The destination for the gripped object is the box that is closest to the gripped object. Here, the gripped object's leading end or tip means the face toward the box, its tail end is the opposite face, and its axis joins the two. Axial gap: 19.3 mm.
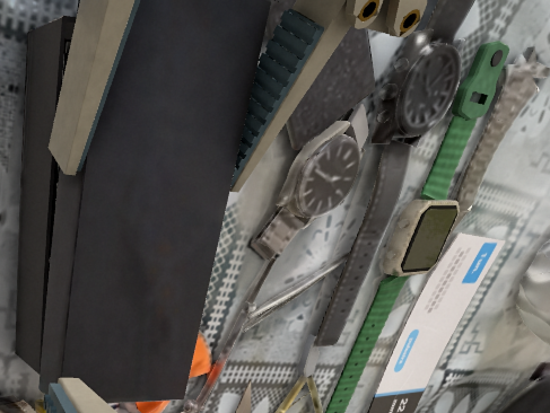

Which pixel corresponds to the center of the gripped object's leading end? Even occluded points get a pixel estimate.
(124, 220)
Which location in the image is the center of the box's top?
(106, 222)
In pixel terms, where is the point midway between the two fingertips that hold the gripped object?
(139, 186)
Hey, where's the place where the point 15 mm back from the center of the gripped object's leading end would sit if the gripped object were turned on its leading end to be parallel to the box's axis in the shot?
(145, 225)
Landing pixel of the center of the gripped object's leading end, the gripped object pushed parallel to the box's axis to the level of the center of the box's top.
(101, 215)
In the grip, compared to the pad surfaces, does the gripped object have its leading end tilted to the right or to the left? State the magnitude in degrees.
0.4° right
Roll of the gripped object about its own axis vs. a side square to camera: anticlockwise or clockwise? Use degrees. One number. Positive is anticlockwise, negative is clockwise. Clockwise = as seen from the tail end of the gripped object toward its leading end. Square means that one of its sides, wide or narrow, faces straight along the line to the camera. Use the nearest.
-0.7
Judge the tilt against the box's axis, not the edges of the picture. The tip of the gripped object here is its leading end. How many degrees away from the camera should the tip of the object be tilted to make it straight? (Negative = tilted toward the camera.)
-4.2°
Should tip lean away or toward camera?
toward
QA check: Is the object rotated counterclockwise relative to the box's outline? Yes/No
No
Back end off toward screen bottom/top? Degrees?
Toward screen top, 4.7°
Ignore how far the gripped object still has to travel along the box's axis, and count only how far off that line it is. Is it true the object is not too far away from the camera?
Yes
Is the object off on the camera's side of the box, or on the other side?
the camera's side
